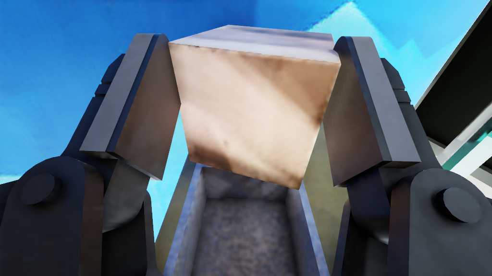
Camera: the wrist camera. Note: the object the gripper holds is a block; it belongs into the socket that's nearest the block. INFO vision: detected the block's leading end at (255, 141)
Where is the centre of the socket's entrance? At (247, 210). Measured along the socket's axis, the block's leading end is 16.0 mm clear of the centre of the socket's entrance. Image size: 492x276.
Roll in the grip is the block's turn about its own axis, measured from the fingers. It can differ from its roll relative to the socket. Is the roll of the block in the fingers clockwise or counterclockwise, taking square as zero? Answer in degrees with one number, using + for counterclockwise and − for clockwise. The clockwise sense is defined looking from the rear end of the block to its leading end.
-15

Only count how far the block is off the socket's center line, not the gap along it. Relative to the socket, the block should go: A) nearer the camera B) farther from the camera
A

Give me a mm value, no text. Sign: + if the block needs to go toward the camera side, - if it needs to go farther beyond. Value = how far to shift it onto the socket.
30

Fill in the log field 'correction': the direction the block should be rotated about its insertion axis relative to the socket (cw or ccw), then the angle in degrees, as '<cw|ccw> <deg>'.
ccw 17

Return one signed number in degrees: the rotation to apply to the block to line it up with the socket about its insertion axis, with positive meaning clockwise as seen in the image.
-17

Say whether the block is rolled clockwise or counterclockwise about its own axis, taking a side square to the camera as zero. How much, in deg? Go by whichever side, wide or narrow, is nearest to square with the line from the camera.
clockwise, 12°
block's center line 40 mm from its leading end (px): (262, 61)
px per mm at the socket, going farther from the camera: 2.1
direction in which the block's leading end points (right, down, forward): [-0.04, 0.79, 0.61]
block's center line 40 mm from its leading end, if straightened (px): (262, 62)
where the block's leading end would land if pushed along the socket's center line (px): (253, 163)
